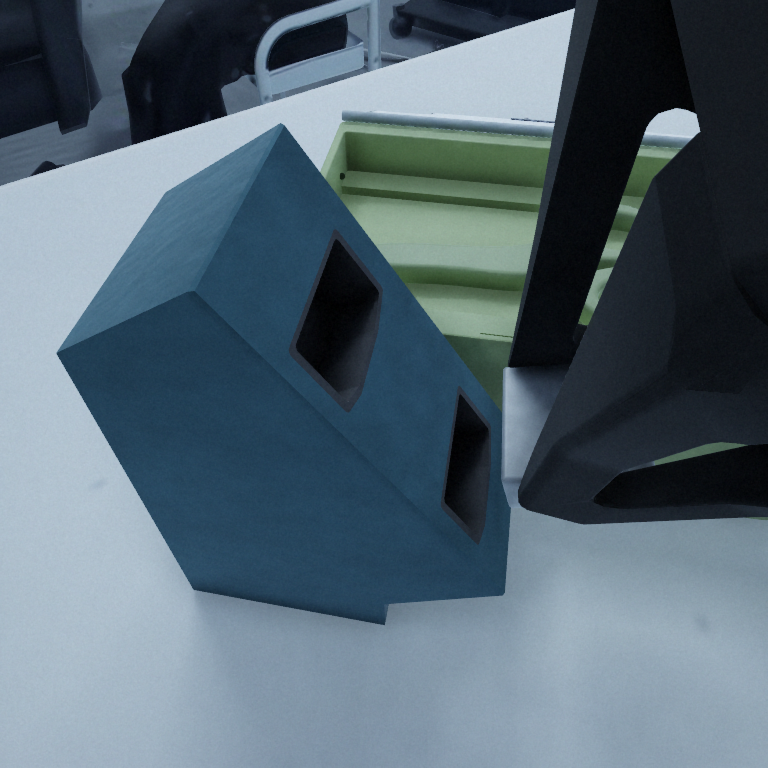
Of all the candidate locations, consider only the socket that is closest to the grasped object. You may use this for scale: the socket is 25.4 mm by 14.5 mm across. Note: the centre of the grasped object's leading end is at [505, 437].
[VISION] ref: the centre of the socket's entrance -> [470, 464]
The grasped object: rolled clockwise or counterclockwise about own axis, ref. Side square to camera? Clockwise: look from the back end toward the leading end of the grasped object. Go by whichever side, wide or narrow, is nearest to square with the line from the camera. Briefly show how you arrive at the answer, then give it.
Across its leading end, its midline runs from [505, 496] to [506, 383]
Square to the camera, that would run from [508, 501] to [502, 373]
So it's rolled about 28° clockwise
=> Clockwise
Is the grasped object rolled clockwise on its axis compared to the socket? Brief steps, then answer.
Across its leading end, its midline runs from [505, 496] to [506, 383]
Matched to the socket, that would run from [503, 491] to [507, 388]
So it's rolled about 9° counterclockwise
=> No
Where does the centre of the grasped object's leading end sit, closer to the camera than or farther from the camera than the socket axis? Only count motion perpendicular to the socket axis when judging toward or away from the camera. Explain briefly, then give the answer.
Leading end at [505, 437], socket at [470, 464]
Gap along the axis ≈ 8.0 mm
Pushed straight in, it lands at [469, 444]
Its miss has a component of 3.3 px farther from the camera
Scale that way ≈ 2.22 px/mm
Offset = 3.3 / 2.22 = 1.5 mm
=> Farther
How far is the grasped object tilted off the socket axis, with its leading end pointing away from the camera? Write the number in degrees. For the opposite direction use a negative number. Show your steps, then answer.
If it were straight, the grasped object would be seen about 67° from end-on
It's seen about 84° from end-on
Its back end leans 84 - 67 = 17° farther from the camera, so its leading end points closer to the camera
=> -17
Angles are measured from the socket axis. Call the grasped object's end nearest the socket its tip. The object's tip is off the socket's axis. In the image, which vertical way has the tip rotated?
Up
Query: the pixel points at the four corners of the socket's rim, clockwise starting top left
[459, 392], [491, 433], [481, 540], [443, 501]
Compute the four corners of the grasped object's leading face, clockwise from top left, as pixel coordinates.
[502, 365], [510, 400], [509, 510], [500, 481]
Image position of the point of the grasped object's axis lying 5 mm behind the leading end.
[532, 436]
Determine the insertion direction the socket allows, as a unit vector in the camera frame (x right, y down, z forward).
[-0.82, 0.24, 0.52]
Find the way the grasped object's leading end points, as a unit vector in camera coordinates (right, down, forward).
[-0.96, 0.05, 0.28]
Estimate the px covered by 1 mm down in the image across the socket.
5.1
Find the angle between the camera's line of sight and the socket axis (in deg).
64
